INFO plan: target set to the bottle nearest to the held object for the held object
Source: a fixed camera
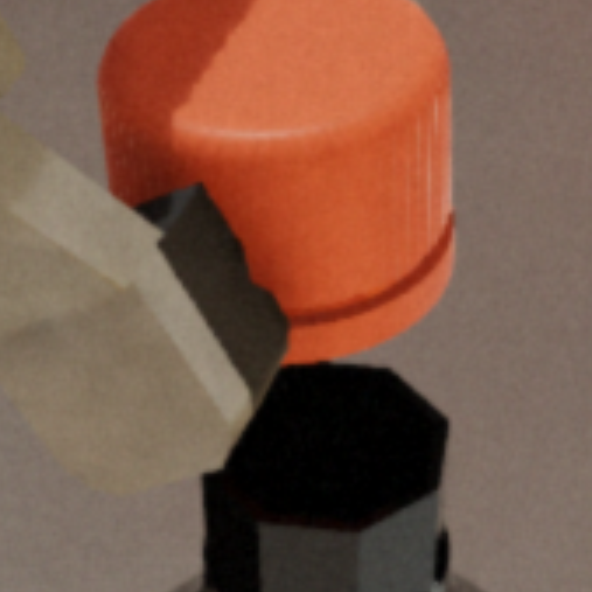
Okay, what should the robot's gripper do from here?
Swing the held object's upper end 3 deg nearer to the camera, pivoting on its bottom. Move the held object 3.5 mm to the right and 1.6 mm nearer to the camera. Then guide it straight on.
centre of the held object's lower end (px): [285, 262]
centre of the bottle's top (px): [325, 442]
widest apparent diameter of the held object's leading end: 336 px
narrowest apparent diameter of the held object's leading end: 202 px
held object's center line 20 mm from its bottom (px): [272, 61]
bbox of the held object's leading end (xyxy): [117, 167, 452, 369]
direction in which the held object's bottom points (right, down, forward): [0.04, 0.65, 0.76]
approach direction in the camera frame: [0.01, 0.61, 0.79]
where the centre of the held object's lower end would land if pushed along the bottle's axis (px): [290, 432]
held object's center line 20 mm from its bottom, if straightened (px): [279, 68]
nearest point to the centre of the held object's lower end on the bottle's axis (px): [323, 273]
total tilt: 4 deg
